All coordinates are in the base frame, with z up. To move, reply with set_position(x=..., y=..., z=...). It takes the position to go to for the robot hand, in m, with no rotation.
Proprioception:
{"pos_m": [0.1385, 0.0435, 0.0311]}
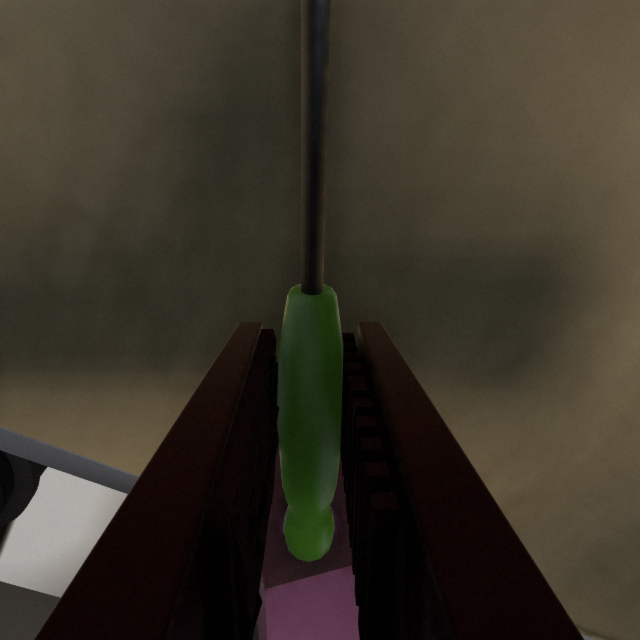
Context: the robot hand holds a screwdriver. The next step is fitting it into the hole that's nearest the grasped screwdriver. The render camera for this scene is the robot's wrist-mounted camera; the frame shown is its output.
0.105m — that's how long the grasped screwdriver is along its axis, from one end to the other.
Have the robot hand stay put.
set_position(x=0.1385, y=0.0435, z=0.0311)
